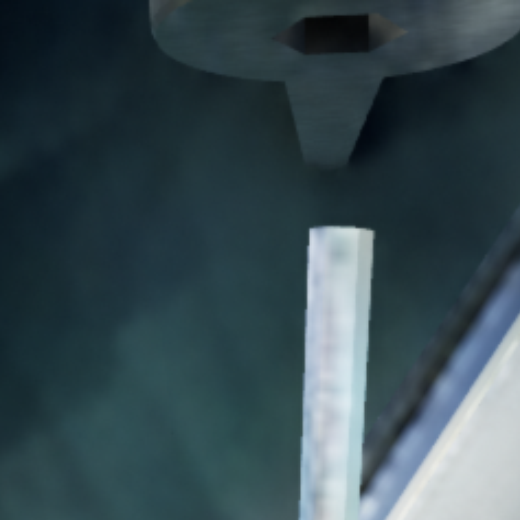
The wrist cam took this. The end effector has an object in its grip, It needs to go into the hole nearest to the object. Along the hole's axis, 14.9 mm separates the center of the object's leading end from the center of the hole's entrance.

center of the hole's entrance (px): (339, 35)
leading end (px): (341, 229)
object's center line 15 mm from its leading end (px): (333, 404)
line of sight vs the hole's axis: 75.4°
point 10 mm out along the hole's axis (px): (342, 167)
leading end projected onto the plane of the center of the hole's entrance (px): (336, 37)
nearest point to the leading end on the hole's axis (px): (344, 228)
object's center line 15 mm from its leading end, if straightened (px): (346, 404)
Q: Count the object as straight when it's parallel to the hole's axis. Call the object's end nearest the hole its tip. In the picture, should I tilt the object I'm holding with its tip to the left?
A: Yes
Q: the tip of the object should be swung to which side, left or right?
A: left
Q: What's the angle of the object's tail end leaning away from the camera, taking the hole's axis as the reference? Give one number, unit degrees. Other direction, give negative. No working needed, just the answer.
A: 1.9
